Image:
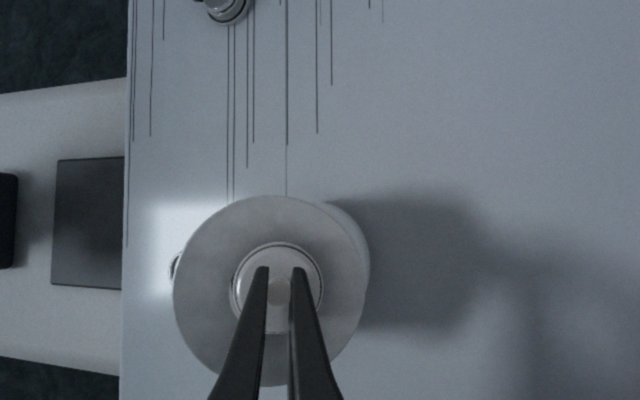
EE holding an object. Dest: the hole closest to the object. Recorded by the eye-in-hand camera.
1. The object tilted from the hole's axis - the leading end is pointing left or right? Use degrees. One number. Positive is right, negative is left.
+3

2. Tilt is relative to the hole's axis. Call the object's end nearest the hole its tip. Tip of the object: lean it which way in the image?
Left

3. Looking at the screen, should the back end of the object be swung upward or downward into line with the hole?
downward

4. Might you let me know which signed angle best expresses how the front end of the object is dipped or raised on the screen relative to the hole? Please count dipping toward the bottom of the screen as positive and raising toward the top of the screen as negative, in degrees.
+5°

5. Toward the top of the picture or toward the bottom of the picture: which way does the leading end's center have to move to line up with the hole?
Down

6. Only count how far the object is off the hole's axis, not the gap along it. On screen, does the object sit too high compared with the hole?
Yes

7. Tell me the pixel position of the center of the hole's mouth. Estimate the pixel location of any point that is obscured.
[272, 292]

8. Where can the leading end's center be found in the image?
[278, 285]

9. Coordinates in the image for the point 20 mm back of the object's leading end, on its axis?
[279, 295]

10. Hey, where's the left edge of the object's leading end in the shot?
[234, 287]

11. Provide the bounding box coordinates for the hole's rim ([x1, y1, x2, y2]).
[228, 249, 313, 333]

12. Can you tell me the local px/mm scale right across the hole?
2.8

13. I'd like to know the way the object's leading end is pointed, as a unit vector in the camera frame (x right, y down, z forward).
[-0.11, 0.07, 0.99]

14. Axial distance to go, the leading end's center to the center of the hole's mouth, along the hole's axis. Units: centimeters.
Hard to tell when looking along the axis: about 0.00 to 1.60 cm. A side view would help.

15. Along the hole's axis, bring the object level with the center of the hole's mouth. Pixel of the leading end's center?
[277, 280]

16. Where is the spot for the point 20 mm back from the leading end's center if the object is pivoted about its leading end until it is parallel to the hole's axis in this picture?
[282, 302]
